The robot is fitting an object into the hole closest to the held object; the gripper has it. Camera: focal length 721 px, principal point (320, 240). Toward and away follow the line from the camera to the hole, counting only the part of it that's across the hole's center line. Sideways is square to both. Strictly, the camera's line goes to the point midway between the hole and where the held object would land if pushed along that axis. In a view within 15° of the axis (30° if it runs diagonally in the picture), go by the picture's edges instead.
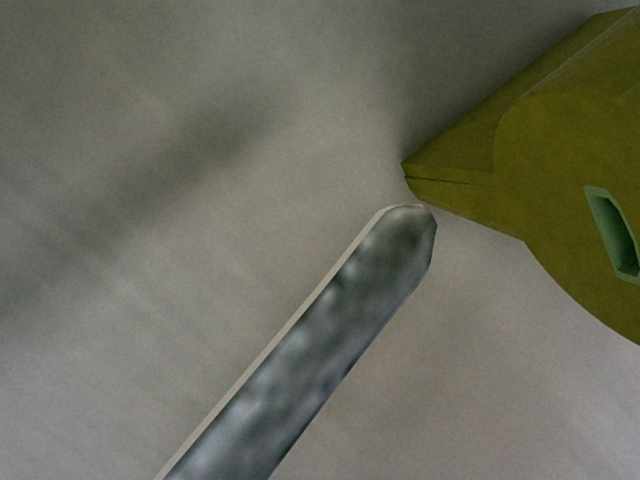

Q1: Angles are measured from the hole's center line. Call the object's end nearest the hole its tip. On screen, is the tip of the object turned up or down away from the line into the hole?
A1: up
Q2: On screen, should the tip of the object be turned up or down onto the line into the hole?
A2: down
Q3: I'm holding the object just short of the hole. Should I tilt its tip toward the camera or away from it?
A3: Toward the camera.
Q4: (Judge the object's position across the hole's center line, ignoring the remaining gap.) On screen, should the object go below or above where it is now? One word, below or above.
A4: below
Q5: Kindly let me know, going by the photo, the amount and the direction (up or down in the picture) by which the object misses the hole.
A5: Up, 15.6 mm
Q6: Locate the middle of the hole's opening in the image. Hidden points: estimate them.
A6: (618, 237)
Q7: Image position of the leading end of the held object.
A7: (427, 216)
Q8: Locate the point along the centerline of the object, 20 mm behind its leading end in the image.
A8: (323, 348)
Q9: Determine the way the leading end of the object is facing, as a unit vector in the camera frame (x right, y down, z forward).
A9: [0.59, -0.67, 0.45]
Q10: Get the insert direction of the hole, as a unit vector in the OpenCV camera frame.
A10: [0.77, -0.59, 0.25]
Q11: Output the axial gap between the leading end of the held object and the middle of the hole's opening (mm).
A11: 16.1 mm
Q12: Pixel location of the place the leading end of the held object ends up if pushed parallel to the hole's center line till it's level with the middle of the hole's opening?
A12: (526, 136)
